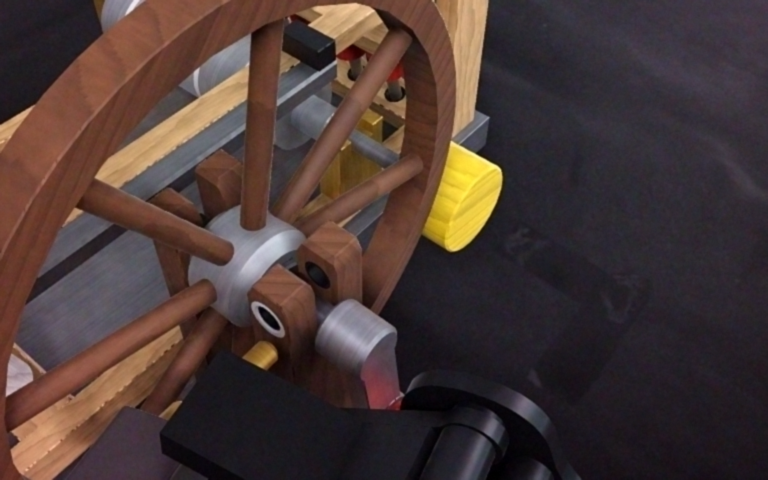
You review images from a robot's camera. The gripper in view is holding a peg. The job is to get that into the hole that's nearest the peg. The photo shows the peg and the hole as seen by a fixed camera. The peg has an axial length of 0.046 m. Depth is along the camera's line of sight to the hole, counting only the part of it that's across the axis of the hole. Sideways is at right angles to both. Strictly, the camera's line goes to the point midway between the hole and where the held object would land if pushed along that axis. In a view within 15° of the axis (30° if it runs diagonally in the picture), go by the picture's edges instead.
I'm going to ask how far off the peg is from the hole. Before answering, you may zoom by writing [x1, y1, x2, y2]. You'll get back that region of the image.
[230, 290, 330, 390]
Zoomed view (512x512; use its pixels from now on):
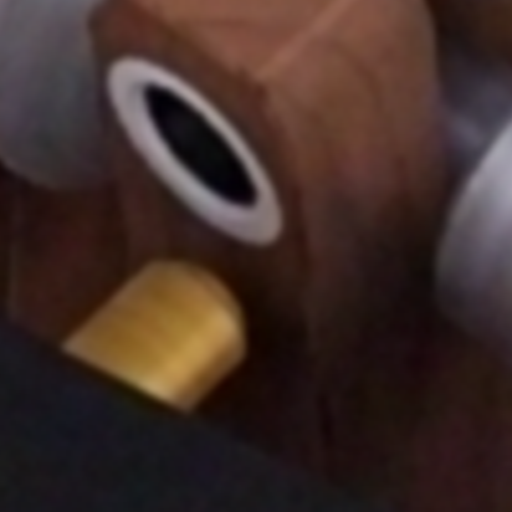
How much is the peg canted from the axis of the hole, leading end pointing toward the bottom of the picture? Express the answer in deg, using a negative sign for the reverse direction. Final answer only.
-0.6
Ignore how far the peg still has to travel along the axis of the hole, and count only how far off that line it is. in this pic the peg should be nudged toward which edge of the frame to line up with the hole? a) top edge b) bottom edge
a
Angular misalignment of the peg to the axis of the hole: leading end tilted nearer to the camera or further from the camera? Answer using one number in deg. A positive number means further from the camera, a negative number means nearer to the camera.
1.9
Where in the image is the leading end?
(211,295)
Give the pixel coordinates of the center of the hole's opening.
(196,150)
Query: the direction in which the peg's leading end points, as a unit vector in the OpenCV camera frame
[0.62, -0.60, 0.51]
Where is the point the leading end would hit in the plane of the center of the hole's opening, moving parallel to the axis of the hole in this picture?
(270,240)
